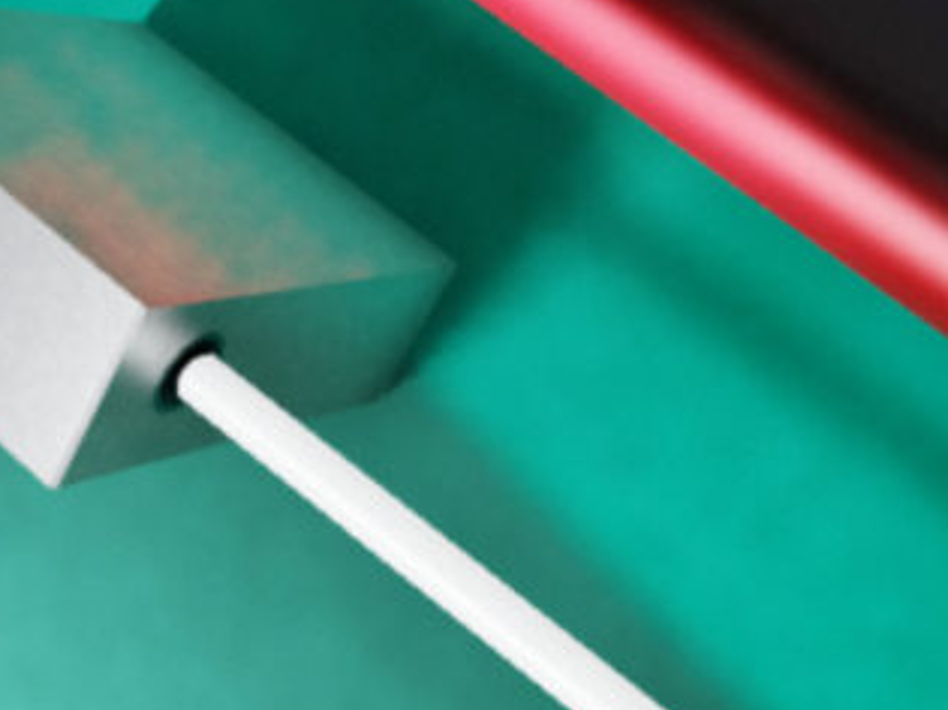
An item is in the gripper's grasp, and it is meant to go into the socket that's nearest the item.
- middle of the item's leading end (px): [191, 372]
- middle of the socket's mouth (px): [188, 373]
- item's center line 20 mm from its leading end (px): [363, 508]
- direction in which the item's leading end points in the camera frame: [-0.75, -0.59, 0.29]
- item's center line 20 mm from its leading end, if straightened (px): [359, 512]
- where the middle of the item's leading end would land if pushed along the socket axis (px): [181, 363]
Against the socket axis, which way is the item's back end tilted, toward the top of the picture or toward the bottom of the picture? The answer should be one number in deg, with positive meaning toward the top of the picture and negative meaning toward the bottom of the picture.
1
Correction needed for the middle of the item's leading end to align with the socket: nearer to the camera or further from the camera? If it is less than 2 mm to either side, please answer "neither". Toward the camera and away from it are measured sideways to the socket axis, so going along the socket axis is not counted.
further
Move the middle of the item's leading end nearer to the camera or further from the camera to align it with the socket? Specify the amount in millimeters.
2 mm further
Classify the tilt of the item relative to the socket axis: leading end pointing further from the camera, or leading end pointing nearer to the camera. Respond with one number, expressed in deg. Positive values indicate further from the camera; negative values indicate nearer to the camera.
-1
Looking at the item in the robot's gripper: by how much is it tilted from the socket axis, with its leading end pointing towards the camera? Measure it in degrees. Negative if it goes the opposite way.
1
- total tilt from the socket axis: 2°
